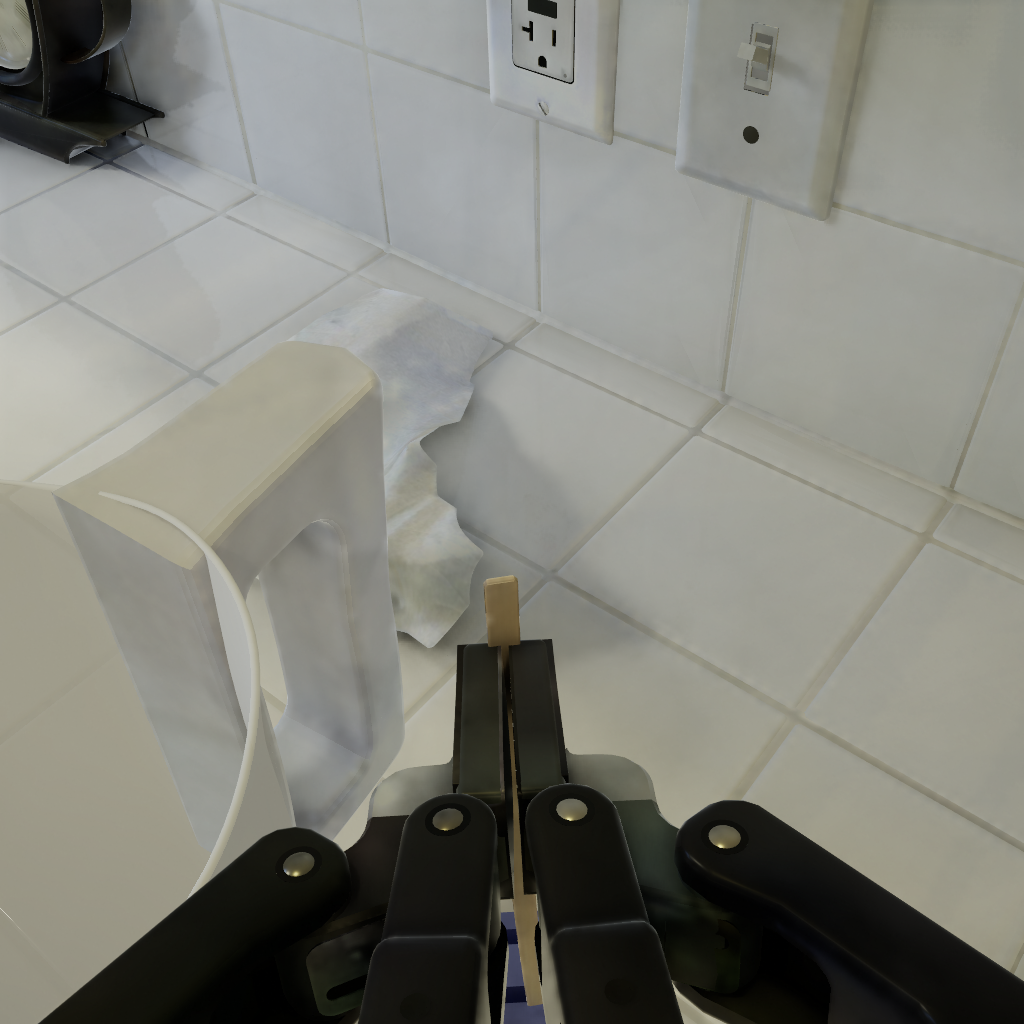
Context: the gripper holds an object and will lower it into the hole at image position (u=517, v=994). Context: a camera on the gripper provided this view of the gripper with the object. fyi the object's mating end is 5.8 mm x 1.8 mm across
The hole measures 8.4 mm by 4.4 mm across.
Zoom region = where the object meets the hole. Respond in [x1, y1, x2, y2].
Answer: [490, 914, 600, 1024]
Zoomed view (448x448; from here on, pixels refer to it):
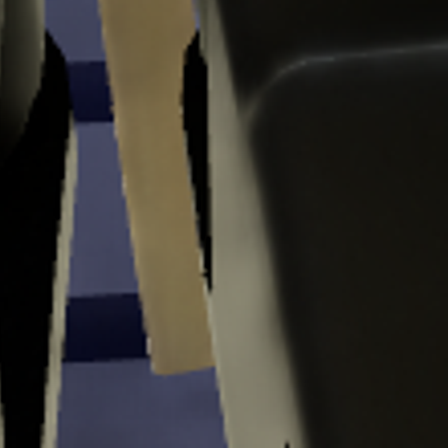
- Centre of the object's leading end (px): (190, 361)
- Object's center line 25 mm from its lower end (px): (178, 215)
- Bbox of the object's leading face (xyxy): [151, 346, 230, 376]
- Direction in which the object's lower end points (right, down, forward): [0.05, 0.69, 0.72]
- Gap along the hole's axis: 5.8 mm
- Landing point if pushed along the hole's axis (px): (192, 393)
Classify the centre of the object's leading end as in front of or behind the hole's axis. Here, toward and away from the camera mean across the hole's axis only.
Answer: In front
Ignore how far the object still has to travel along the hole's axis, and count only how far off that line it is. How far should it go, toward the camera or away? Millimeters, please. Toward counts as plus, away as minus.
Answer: -4.7 mm
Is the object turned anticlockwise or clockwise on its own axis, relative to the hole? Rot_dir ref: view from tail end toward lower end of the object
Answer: Anticlockwise
